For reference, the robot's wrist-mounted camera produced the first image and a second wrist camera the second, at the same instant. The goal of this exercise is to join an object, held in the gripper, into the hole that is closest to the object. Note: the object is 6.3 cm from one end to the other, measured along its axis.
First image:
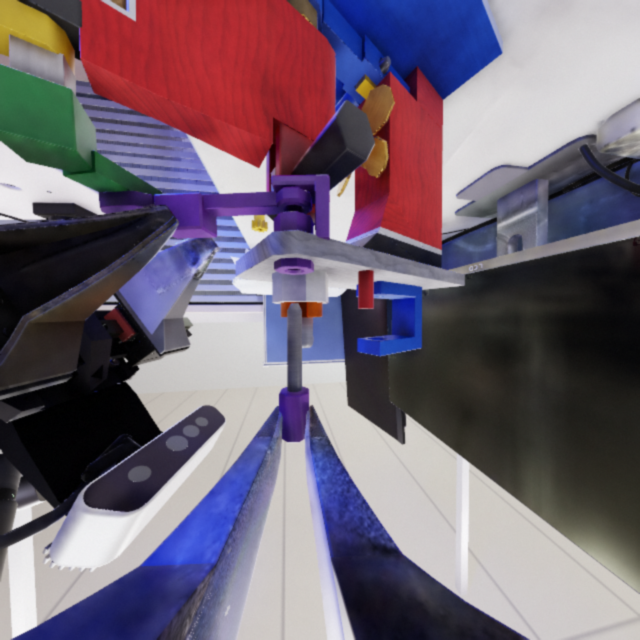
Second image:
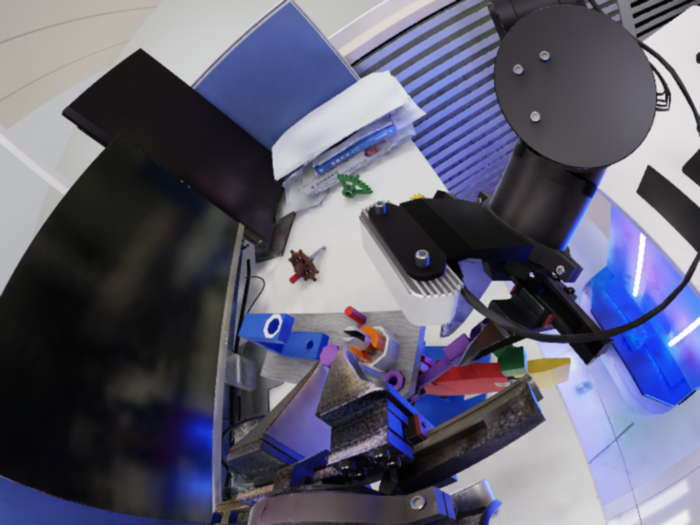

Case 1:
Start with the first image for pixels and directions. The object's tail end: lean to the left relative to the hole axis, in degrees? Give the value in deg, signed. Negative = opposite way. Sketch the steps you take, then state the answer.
Leading end at x=294, y=303
50 mm back along its center line: x=294, y=407
If it were straight, that would be at x=295, y=406
The difference has a component of 1.1 px to the left
At about 2.09 px/mm, that's 1.1 / 2.09 = 0.5 mm
Its tail end leans asin(0.5 / 50) = 1° that way, so its leading end points to the right
Answer: 1
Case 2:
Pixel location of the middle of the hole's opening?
x=294, y=271
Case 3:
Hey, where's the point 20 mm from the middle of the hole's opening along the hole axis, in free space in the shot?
x=294, y=312
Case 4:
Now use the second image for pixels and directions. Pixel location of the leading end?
x=382, y=378
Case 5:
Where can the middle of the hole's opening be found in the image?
x=392, y=380
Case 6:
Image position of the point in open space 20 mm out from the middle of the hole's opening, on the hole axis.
x=378, y=374
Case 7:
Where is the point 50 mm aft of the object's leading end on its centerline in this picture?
x=342, y=360
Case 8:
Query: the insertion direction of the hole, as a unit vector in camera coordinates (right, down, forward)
[0.58, 0.50, 0.64]
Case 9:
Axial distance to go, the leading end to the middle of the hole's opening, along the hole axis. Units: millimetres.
15.9 mm
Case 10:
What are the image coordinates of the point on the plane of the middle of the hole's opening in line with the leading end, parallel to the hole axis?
x=393, y=383
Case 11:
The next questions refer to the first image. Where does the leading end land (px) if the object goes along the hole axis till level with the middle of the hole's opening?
x=294, y=270
